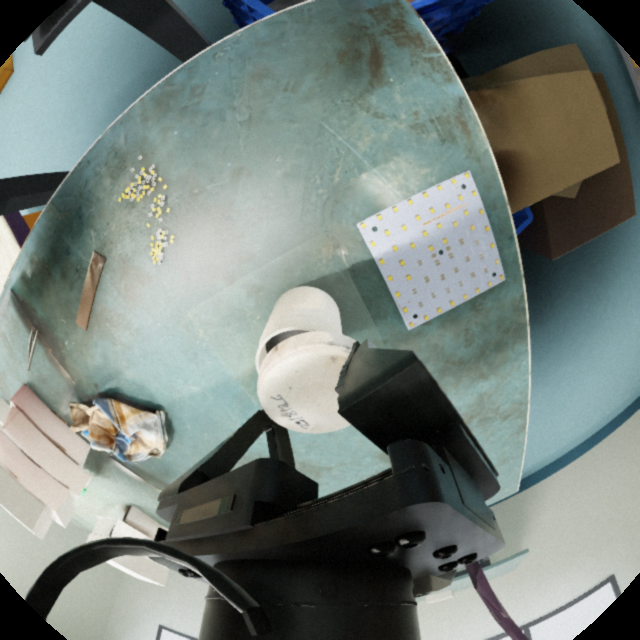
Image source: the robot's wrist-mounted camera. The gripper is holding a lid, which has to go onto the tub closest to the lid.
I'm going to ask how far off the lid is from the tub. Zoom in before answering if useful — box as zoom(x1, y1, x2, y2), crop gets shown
zoom(210, 220, 460, 470)
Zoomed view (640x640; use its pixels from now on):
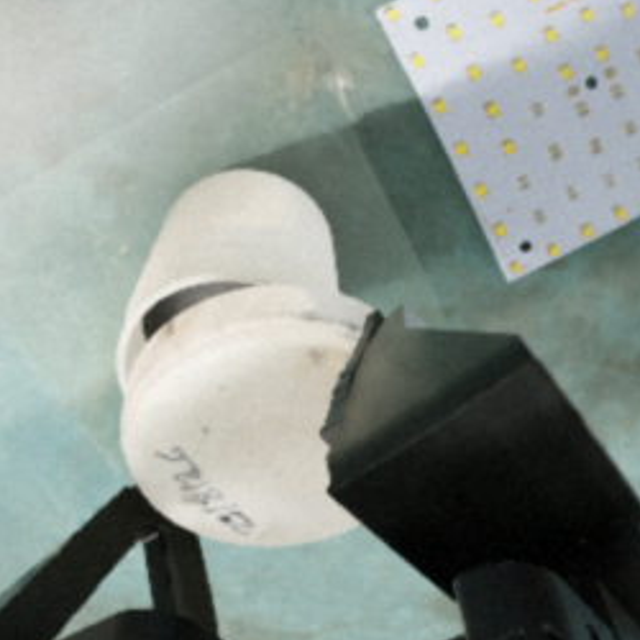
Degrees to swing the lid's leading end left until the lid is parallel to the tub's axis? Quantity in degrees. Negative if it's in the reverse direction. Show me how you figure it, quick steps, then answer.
Leading end at (274, 405)
10 mm back along its center line: (278, 439)
If it were straight, that would be at (273, 436)
The difference has a component of 5.3 px right
At about 4.98 px/mm, that's 5.3 / 4.98 = 1.1 mm
Its tail end leans asin(1.1 / 10) = 6° that way, so its leading end points left
Final answer: -6
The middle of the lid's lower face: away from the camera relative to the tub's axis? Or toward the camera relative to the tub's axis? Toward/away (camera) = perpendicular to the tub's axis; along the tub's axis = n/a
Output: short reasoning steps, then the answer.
Leading end at (274, 405), tub at (228, 375)
Gap along the axis ≈ 15.2 mm
Pushed straight on, it lands at (276, 365)
Its miss has a component of 14.3 px toward the camera
Scale that way ≈ 3.54 px/mm
Offset = 14.3 / 3.54 = 4.0 mm
Final answer: Toward
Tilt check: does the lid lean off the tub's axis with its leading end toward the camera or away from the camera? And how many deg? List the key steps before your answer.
If it were straight, the lid would be seen about 38° from end-on
It's seen about 43° from end-on
Its tail end leans 43 - 38 = 5° away from the camera, so its leading end points toward the camera
Final answer: Toward, 5 degrees
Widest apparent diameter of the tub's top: 227 px
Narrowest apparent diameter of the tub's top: 184 px
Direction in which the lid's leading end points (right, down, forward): [-0.08, -0.51, 0.85]
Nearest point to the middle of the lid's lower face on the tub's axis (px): (223, 415)
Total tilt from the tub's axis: 8 degrees
